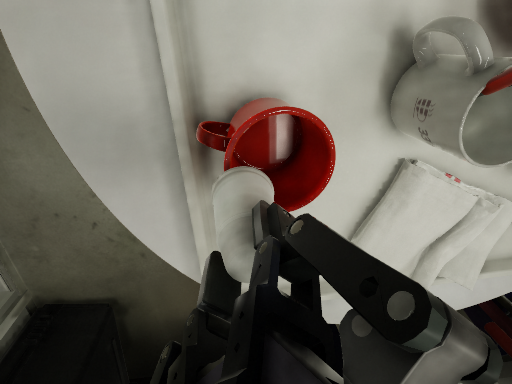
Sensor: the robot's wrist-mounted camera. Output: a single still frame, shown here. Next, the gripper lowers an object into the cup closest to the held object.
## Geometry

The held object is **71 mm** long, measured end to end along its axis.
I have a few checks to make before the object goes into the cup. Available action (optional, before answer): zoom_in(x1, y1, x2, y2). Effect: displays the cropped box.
zoom_in(80, 40, 390, 350)
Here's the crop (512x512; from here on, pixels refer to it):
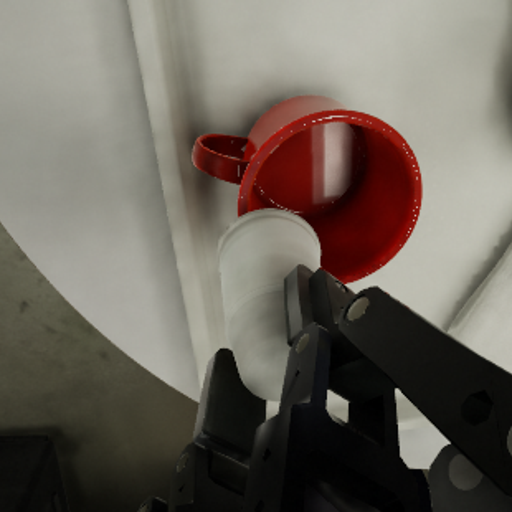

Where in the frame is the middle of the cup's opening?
(333, 208)

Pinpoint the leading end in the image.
(268, 254)

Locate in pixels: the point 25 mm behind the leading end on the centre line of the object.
(273, 288)

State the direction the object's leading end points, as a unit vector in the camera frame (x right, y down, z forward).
[-0.12, -0.52, 0.84]

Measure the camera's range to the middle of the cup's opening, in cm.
22.6 cm

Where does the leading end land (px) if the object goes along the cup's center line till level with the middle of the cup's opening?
(264, 229)

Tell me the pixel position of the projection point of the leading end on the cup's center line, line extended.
(345, 231)

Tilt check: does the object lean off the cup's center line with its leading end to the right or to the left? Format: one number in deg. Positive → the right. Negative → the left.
1.1

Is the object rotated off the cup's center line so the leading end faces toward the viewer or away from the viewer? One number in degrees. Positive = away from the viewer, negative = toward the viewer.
-3.8

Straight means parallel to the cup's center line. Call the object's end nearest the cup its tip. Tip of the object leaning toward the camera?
Yes
